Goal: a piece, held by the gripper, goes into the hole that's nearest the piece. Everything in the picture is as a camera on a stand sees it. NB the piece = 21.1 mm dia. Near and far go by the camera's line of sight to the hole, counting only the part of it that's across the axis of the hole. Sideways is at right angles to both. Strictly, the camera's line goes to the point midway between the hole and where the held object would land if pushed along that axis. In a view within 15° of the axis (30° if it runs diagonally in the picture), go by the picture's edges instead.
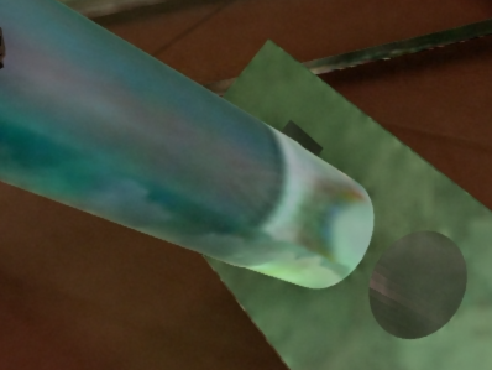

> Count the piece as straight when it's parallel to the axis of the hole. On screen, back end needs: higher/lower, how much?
Higher, 4°
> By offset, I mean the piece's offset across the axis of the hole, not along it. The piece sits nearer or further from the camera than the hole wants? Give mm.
Further, 2 mm.
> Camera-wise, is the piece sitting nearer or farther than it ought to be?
farther
